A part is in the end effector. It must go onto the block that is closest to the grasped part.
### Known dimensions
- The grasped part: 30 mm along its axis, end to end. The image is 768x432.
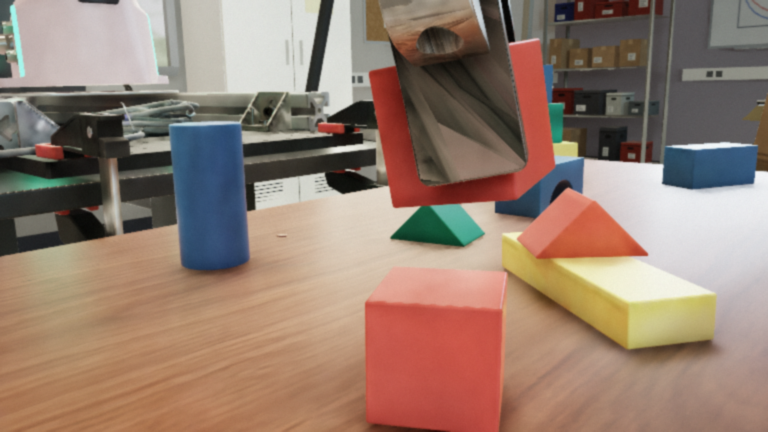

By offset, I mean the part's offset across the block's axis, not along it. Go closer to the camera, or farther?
Closer.
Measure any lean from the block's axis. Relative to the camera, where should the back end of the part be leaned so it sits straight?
Away from the camera
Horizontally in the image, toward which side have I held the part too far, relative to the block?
The right.
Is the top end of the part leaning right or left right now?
Left
